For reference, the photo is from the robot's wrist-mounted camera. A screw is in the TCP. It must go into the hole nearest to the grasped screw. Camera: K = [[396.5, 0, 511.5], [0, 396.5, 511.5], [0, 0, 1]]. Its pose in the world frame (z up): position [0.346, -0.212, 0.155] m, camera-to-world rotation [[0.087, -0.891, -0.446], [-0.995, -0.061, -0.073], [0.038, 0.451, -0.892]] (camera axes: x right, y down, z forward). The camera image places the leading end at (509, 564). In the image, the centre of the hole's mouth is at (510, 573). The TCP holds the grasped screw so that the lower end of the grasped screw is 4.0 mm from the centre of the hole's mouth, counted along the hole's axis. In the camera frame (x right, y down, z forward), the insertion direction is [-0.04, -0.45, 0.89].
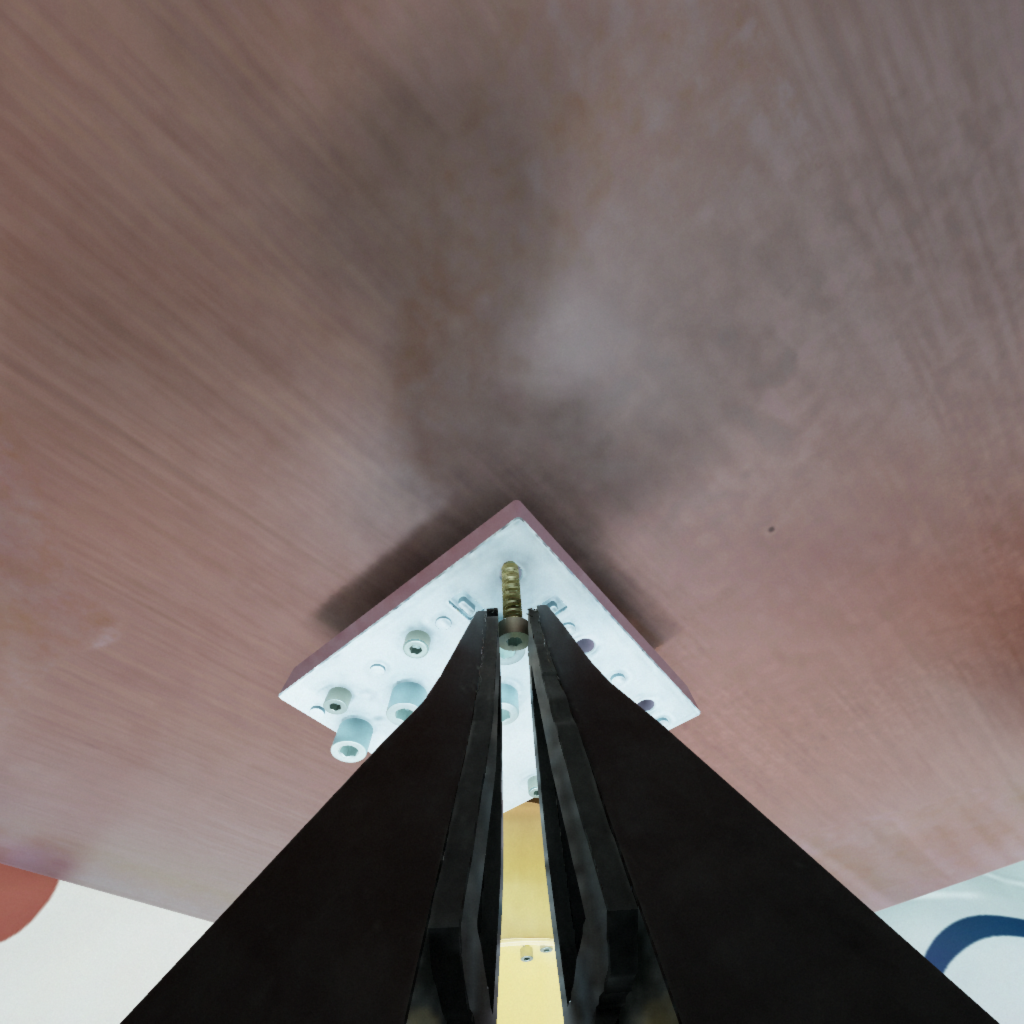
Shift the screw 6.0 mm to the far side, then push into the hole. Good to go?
No. Swing the screw's tail end 13° to the near side, pivoting on its leading end. Then make that move, and push it straight in.

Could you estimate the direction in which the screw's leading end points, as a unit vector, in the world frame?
[0.23, 0.03, -0.97]

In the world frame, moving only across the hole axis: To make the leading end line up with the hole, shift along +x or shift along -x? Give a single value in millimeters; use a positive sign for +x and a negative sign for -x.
-5.9

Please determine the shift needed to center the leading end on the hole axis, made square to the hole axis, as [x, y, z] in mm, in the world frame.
[-5.9, -1.1, 0.0]

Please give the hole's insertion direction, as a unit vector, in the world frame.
[0.00, 0.00, -1.00]
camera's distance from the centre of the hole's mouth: 12.1 cm
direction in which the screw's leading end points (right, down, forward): [-0.05, -0.64, 0.77]
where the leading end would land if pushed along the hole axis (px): (509, 557)
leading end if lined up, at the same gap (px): (511, 582)
